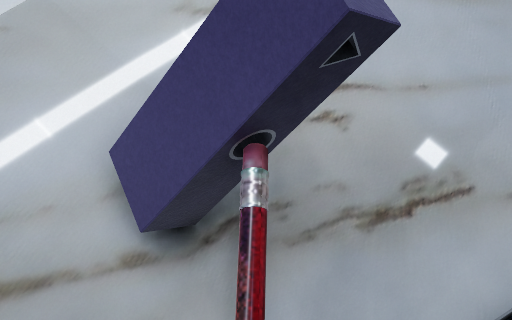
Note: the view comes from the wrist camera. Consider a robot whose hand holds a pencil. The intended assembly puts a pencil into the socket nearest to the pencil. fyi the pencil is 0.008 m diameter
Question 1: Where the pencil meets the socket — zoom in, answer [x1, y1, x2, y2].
[190, 80, 360, 250]
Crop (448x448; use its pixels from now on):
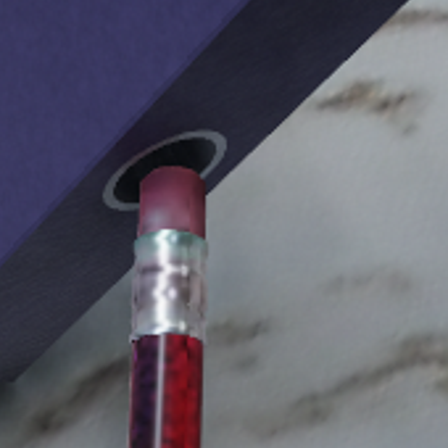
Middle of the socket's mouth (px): (165, 171)
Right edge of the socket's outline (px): (216, 144)
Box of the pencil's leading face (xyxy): [140, 162, 206, 191]
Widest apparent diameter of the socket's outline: 114 px
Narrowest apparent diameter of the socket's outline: 46 px
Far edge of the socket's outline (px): (175, 191)
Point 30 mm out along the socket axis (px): (288, 407)
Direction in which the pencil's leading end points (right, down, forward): [0.03, -0.91, 0.42]
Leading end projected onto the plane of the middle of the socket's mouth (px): (165, 162)
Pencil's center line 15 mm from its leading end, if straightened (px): (234, 293)

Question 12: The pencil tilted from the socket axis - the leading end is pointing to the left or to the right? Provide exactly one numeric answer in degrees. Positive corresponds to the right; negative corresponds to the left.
26

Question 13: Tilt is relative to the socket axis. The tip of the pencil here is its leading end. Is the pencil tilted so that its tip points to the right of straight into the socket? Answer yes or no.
yes

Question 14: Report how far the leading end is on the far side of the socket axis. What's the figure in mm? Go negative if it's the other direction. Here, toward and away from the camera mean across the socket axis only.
-2

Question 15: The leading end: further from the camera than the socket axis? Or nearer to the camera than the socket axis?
Nearer

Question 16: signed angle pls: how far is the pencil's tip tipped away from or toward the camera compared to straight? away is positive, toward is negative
+6°
